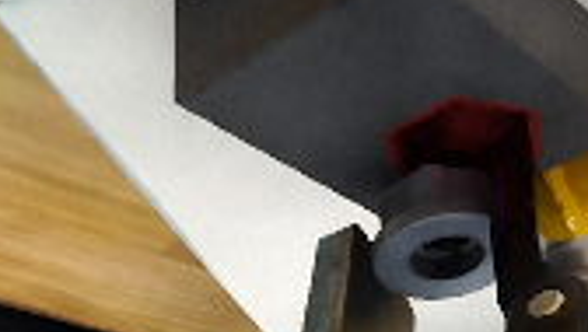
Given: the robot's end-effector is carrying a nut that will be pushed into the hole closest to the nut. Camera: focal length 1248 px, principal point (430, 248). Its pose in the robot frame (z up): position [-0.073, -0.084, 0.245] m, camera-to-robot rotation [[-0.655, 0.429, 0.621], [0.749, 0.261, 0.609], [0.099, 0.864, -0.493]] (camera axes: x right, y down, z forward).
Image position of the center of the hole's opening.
(464, 147)
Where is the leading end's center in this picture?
(435, 201)
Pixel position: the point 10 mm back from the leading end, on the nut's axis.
(445, 250)
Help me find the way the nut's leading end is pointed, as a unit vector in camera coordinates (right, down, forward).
[-0.16, -0.80, 0.57]
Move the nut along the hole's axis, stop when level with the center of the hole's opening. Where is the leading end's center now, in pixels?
(432, 181)
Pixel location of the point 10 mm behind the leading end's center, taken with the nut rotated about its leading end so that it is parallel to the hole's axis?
(441, 253)
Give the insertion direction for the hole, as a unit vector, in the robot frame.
[0.00, 0.00, -1.00]
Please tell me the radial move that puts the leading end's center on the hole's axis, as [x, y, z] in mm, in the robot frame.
[-10.3, -2.3, 0.0]
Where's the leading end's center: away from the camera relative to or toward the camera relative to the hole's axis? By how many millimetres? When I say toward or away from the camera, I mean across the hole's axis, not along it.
away, 8.9 mm
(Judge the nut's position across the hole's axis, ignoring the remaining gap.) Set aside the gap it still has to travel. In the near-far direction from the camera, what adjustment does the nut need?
Move it nearer the camera.
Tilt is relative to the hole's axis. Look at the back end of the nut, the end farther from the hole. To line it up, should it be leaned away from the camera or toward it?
Away
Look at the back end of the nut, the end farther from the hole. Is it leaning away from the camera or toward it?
Toward it
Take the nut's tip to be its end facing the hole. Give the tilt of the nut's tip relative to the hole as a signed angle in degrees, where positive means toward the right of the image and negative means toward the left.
-3.8°
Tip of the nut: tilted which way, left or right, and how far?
3.8° to the left
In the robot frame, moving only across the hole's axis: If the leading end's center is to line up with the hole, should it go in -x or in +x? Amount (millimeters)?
-x, 10.3 mm
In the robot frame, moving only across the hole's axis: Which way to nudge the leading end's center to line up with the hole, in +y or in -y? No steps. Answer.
-y
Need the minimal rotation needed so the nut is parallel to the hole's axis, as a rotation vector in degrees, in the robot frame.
[-1, 7, 0]
